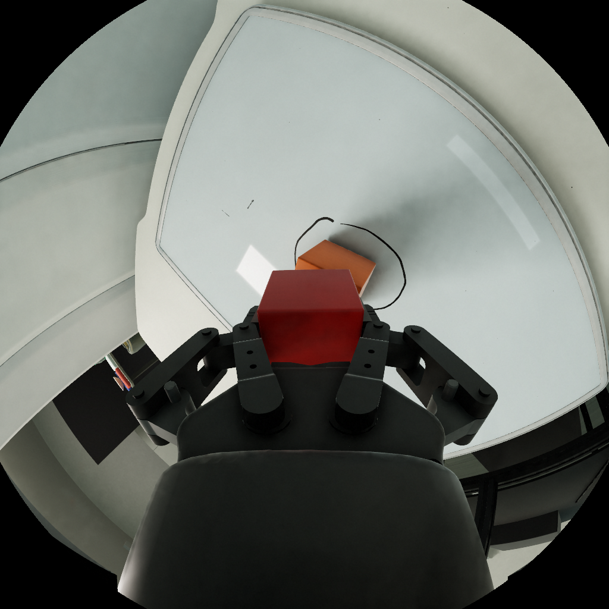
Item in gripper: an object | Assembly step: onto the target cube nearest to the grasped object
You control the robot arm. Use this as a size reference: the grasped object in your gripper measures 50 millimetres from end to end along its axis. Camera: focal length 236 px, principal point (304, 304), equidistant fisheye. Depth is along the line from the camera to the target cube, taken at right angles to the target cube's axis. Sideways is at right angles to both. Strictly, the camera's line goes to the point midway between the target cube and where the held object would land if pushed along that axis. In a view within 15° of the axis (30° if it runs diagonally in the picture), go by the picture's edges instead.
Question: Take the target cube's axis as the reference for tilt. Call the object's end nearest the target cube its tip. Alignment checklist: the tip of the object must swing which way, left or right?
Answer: right
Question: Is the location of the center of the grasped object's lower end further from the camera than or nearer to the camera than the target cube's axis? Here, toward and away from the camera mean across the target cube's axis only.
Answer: Nearer
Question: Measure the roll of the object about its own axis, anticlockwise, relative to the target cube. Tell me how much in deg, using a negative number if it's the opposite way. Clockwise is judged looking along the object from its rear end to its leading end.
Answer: +18
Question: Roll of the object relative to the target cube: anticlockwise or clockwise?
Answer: Anticlockwise
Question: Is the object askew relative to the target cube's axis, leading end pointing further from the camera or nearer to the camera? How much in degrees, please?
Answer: 16° further
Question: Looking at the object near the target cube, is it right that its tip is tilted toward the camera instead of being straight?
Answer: No
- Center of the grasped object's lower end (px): (311, 302)
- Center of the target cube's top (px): (318, 299)
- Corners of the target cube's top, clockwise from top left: (297, 256), (361, 288), (337, 338), (284, 308)
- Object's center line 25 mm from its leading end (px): (311, 323)
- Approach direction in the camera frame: [0.46, -0.47, 0.75]
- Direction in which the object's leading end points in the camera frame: [0.03, -0.51, 0.86]
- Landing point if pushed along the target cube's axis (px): (319, 294)
